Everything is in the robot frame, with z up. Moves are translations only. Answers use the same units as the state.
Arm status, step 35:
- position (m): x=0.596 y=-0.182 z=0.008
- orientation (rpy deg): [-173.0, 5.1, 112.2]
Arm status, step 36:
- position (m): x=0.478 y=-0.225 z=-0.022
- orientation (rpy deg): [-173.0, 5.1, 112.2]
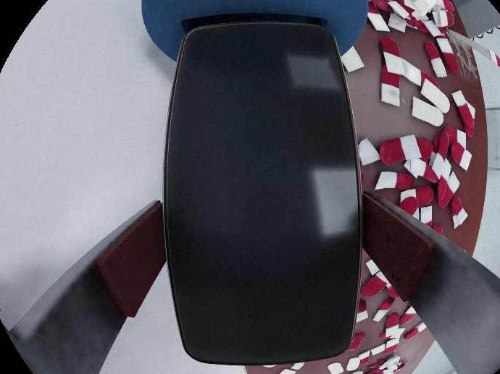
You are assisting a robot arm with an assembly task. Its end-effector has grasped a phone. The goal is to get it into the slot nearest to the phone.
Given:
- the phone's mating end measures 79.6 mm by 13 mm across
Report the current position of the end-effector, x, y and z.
x=0.478 y=-0.225 z=-0.022
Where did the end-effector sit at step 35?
x=0.596 y=-0.182 z=0.008
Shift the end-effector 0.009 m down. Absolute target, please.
x=0.478 y=-0.225 z=-0.031
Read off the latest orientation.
[-173.0, 5.1, 112.2]
